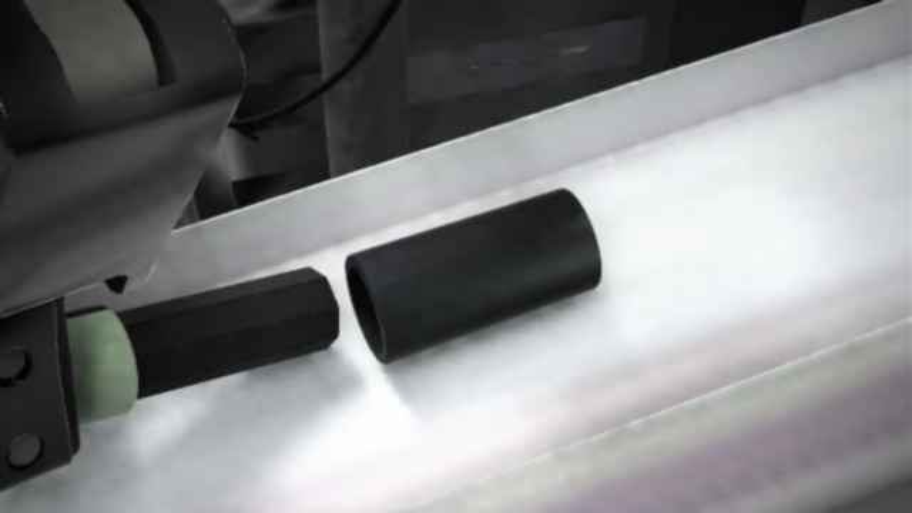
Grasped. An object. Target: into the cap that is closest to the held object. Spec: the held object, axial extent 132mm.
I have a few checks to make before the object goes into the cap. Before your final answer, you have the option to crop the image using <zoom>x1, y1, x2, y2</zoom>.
<zoom>50, 83, 480, 513</zoom>
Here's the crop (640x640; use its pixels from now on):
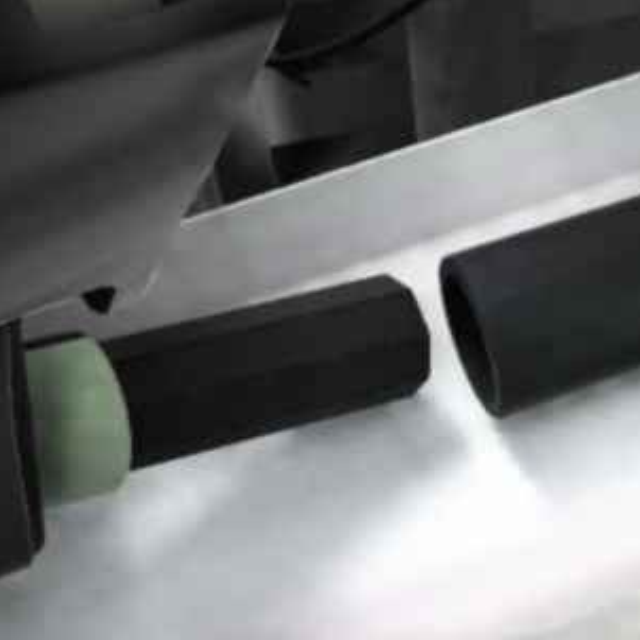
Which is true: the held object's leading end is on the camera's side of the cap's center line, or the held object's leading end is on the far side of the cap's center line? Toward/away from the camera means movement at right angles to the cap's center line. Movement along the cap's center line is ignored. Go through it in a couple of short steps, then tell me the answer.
Leading end at (398, 335), cap at (468, 338)
Gap along the axis ≈ 6.5 mm
Pushed straight in, it lands at (454, 316)
Its miss has a component of 7.0 px away from the camera
Scale that way ≈ 1.82 px/mm
Offset = 7.0 / 1.82 = 3.8 mm
Answer: far side
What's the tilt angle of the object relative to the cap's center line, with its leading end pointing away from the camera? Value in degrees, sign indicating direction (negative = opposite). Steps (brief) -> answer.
If it were straight, the object would be seen about 80° from end-on
It's seen about 61° from end-on
Its tail end leans 80 - 61 = 19° towards the camera, so its leading end points away from the camera
Answer: 19
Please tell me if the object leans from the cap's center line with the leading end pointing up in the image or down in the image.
down
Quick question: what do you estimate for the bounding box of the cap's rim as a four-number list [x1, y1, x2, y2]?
[443, 273, 495, 404]
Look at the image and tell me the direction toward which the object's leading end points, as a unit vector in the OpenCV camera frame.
[0.81, -0.20, 0.55]
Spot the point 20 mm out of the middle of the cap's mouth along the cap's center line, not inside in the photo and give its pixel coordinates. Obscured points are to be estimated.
(295, 397)
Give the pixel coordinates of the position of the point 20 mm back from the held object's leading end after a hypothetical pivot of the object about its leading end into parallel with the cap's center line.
(225, 393)
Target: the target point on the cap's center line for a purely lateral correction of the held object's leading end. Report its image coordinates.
(413, 357)
